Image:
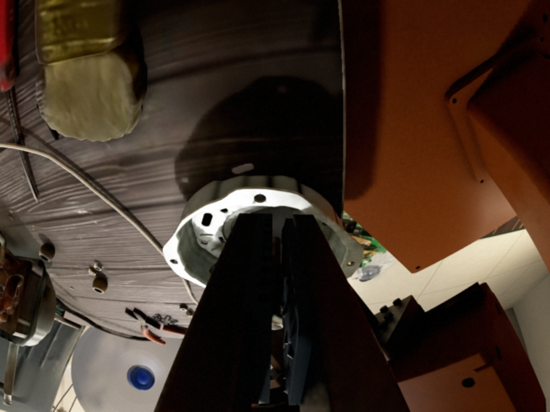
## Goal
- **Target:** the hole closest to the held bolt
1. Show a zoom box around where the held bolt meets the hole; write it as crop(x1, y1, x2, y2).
crop(180, 150, 350, 320)
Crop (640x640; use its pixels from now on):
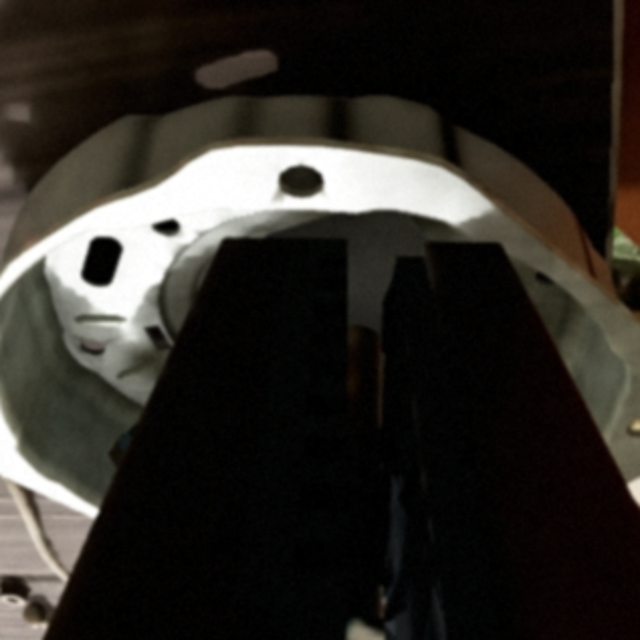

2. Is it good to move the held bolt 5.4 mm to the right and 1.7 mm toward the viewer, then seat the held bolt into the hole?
Not yet. That move goes the wrong way. Shift the held bolt 5.4 mm to the left and 1.7 mm toward the viewer. Then guide it straight in.

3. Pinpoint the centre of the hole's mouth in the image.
(301, 181)

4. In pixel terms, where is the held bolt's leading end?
(356, 334)

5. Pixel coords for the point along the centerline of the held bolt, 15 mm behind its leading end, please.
(355, 485)

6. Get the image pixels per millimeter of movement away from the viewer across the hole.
7.3

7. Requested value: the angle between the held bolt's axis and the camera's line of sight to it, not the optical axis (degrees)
53.2°

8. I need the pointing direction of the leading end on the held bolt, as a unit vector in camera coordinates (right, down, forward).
[0.01, -0.72, 0.69]

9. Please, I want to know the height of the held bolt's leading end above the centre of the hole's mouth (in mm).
17.4 mm

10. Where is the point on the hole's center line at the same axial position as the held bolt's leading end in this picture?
(295, 322)

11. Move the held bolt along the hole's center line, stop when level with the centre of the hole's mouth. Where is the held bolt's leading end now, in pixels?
(355, 194)

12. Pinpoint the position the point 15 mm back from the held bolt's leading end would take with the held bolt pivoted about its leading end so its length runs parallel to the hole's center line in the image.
(358, 484)
